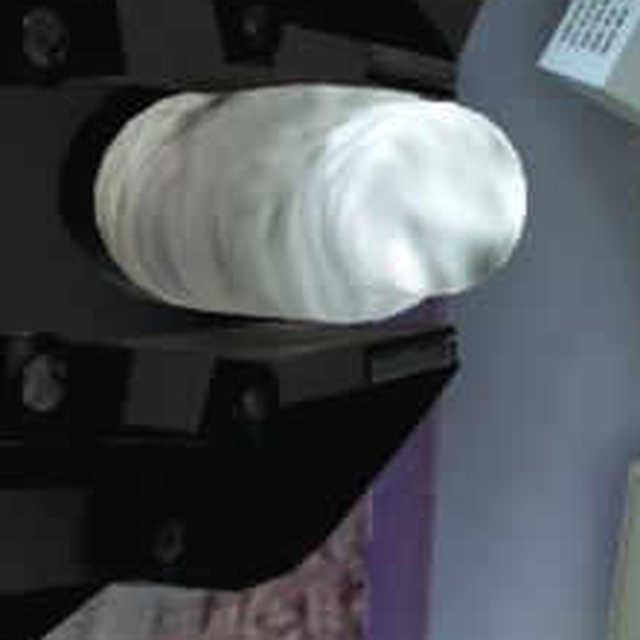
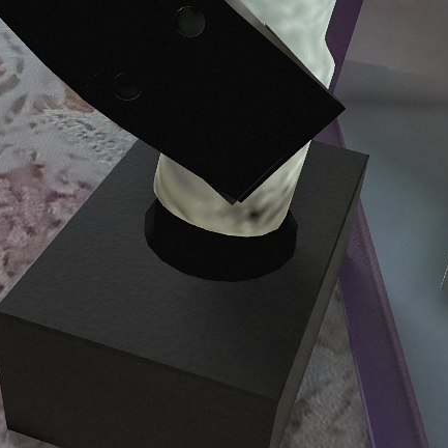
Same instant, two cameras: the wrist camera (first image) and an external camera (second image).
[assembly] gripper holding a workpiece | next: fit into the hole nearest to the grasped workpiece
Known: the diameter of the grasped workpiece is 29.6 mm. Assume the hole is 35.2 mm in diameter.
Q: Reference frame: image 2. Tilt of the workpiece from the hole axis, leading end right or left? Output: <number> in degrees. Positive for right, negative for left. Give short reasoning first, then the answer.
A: Leading end at (217, 208)
30 mm back along its center line: (254, 79)
If it were straight, that would be at (228, 89)
The difference has a component of 25.7 px right
At about 4.96 px/mm, that's 25.7 / 4.96 = 5.2 mm
Its tail end leans asin(5.2 / 30) = 10° that way, so its leading end points left
Final answer: -10

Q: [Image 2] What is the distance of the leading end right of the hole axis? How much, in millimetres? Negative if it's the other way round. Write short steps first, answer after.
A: Leading end at (217, 208), hole at (222, 227)
Gap along the axis ≈ 5.5 mm
Pushed straight in, it lands at (215, 228)
Its miss has a component of 6.9 px left
Scale that way ≈ 4.43 px/mm
Offset = 6.9 / 4.43 = 1.6 mm
Final answer: -1.6

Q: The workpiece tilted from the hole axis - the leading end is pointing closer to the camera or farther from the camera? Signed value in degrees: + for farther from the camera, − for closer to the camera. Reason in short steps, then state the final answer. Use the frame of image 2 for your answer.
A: If it were straight, the workpiece would be seen about 52° from end-on
It's seen about 68° from end-on
Its tail end leans 68 - 52 = 16° farther from the camera, so its leading end points closer to the camera
Final answer: -16

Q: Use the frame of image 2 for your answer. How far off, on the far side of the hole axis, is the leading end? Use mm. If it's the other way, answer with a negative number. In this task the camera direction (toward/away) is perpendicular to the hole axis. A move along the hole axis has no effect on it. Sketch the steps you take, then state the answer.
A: Image 2: leading end at (217, 208), hole at (222, 227)
Image 1: leading end at (209, 200), hole at (210, 186)
Let g be the gap along the axis, d the offset away from image 2's camera, and s the offset to the right in image 2
s ≈ -1.6 mm
In image 2 it looks 4.0 mm out along the axis: 0.77 g + 0.64 d = 4.0
In image 1 it looks 1.2 mm out along the axis: 0.35 g - 0.63 d + 0.69 s = 1.2
Solving: g = 5.6 mm, d = -0.5 mm
Final answer: -0.5

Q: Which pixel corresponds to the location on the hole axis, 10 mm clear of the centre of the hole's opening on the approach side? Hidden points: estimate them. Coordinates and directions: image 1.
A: (231, 205)

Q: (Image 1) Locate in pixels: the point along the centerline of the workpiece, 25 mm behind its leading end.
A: (306, 199)

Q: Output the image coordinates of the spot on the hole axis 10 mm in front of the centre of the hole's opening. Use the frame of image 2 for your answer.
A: (225, 192)

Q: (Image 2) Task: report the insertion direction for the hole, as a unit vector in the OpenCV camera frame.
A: [-0.12, 0.77, 0.63]

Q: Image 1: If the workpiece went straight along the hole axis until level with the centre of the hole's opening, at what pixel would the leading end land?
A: (198, 189)
